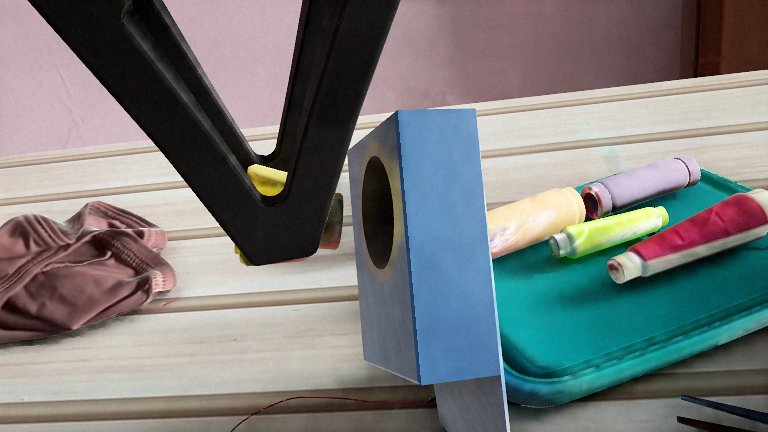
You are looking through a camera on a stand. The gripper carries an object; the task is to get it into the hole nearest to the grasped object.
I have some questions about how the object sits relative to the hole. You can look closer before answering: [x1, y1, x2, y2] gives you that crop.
[260, 90, 460, 290]
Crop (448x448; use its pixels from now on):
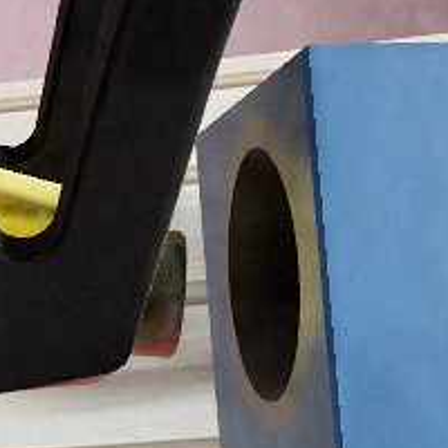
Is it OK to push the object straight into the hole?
Not yet. Tilt the object's back end 7 degrees toward the bottom of the picture and 6 degrees nearer to the camera, pivoting on its leading end. Then slide it straight in.
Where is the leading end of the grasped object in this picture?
(179, 295)
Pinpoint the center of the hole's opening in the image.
(261, 276)
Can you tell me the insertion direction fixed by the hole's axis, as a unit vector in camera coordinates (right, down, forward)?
[0.96, -0.06, 0.28]
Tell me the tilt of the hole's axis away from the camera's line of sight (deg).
75 degrees
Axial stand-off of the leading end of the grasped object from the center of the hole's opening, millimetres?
8.5 mm
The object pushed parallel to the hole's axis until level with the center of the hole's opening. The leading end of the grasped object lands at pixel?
(257, 290)
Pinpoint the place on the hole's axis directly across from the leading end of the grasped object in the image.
(181, 281)
